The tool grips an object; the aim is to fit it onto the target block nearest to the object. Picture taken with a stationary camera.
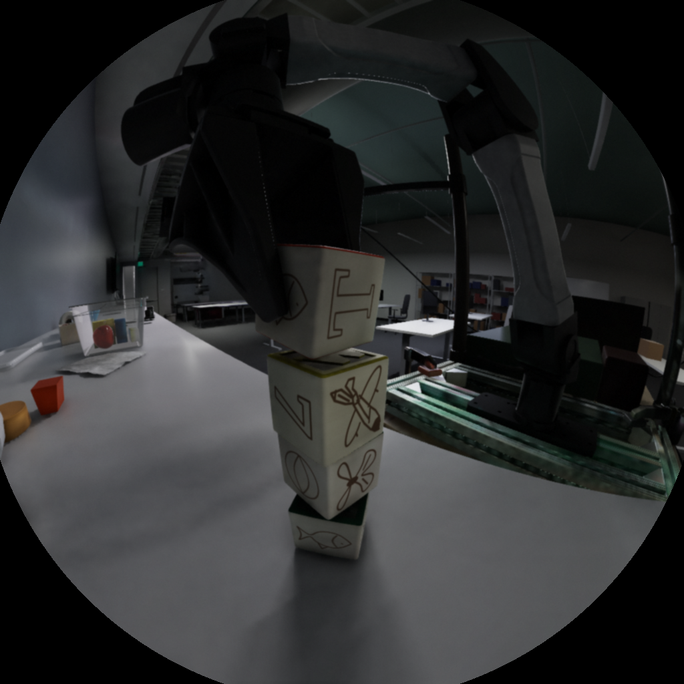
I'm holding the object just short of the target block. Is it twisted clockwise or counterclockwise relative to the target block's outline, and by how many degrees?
Counterclockwise, 4.9 degrees.
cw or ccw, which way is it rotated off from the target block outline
ccw
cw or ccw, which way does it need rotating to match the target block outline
cw
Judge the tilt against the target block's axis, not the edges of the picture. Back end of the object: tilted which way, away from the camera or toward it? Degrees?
Toward the camera, 7.6°
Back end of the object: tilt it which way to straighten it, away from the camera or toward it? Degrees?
Away from the camera, 7.6°
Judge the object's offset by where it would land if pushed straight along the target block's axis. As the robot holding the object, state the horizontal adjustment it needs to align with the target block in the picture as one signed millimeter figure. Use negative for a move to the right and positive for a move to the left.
-4 mm
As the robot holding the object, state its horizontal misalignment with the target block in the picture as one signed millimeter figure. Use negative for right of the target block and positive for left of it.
+4 mm
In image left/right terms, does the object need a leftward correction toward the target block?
No
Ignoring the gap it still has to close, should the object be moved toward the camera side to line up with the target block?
Yes
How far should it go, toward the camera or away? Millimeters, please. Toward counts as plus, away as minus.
+6 mm
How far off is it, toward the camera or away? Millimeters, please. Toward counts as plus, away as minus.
-6 mm
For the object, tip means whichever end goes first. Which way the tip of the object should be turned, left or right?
It should be turned to the right.
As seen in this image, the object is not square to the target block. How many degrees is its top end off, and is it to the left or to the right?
5.4 degrees, to the right
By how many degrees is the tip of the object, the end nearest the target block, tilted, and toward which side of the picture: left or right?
5.4° to the left
